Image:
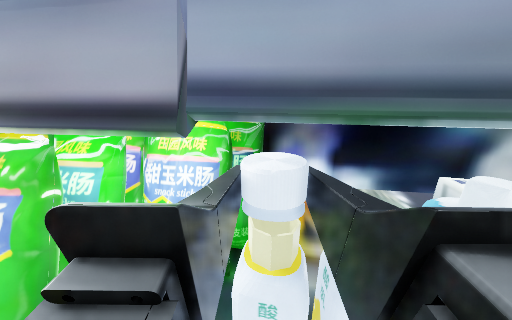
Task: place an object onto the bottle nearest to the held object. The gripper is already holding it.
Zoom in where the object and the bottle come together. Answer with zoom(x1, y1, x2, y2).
zoom(200, 130, 320, 250)
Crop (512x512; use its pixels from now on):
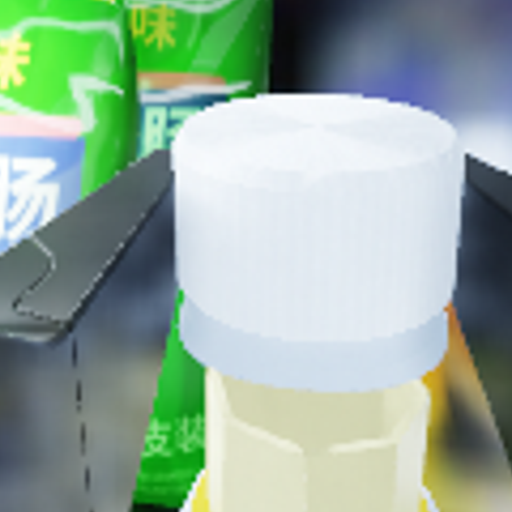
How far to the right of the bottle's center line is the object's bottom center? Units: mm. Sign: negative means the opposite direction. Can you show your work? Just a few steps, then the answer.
Bottom at (312, 310), bottle at (315, 381)
Gap along the axis ≈ 11.0 mm
Pushed straight on, it lands at (309, 379)
Its miss has a component of 6.2 px left
Scale that way ≈ 7.11 px/mm
Offset = 6.2 / 7.11 = 0.9 mm
Final answer: -0.9
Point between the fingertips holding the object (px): (295, 186)
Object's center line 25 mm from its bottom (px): (316, 137)
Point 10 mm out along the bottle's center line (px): (318, 318)
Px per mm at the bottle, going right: 7.1
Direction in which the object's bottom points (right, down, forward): [0.00, 0.96, 0.28]
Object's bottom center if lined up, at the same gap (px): (318, 311)
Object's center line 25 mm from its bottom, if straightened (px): (319, 137)
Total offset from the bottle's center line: 0.9 mm
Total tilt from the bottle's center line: 1°
